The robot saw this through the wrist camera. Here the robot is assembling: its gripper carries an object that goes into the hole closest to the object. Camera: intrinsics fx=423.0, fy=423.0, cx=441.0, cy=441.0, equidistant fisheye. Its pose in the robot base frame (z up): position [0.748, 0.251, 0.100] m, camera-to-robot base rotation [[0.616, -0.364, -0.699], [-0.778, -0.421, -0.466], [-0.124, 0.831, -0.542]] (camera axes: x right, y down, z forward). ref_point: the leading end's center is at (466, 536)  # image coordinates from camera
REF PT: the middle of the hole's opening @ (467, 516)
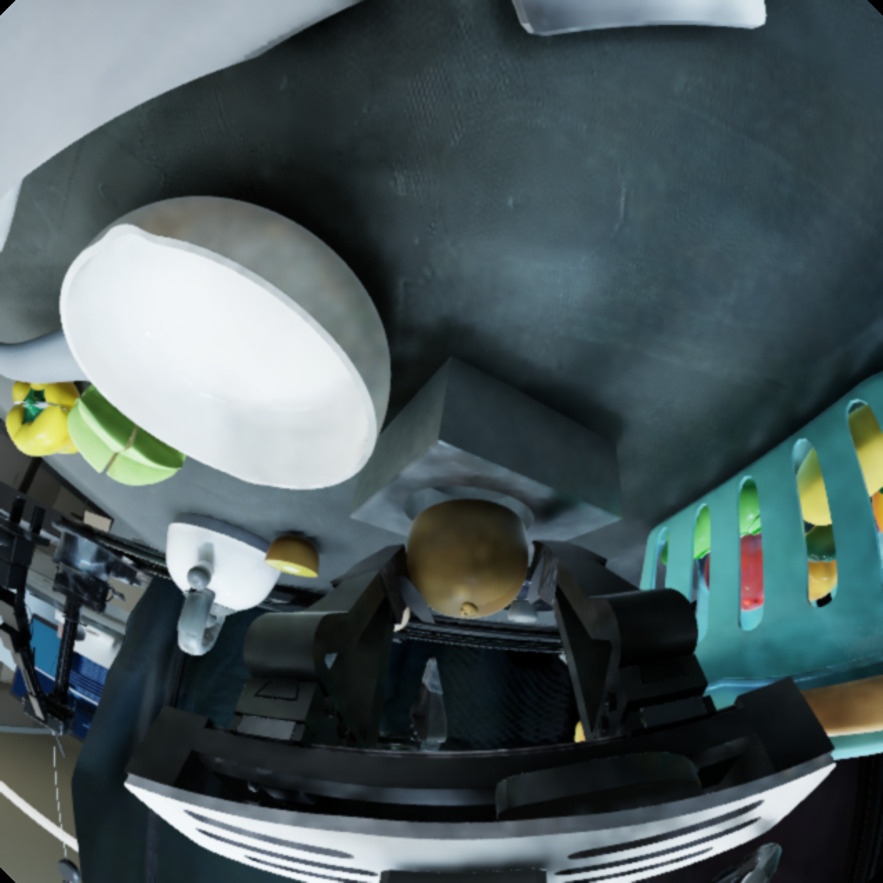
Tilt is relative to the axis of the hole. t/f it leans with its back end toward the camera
true
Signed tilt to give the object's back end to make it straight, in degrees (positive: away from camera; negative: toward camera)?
+17°
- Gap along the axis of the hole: 7.1 mm
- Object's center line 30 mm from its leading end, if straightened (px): (457, 610)
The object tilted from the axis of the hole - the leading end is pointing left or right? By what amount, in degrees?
Left, 7 degrees
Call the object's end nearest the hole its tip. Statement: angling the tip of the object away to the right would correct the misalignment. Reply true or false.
true
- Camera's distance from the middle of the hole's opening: 16.7 cm
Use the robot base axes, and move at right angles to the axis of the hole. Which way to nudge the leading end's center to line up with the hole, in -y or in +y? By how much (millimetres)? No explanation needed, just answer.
+y, 2.1 mm
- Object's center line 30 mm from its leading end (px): (468, 603)
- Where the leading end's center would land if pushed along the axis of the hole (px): (468, 519)
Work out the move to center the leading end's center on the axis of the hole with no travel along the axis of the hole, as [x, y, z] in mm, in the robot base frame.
[1.9, 2.1, 0.0]
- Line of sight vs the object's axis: 53 degrees
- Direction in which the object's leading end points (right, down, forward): [0.00, -0.64, 0.77]
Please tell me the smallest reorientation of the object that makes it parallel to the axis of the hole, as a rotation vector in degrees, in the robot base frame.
[5, -17, 0]
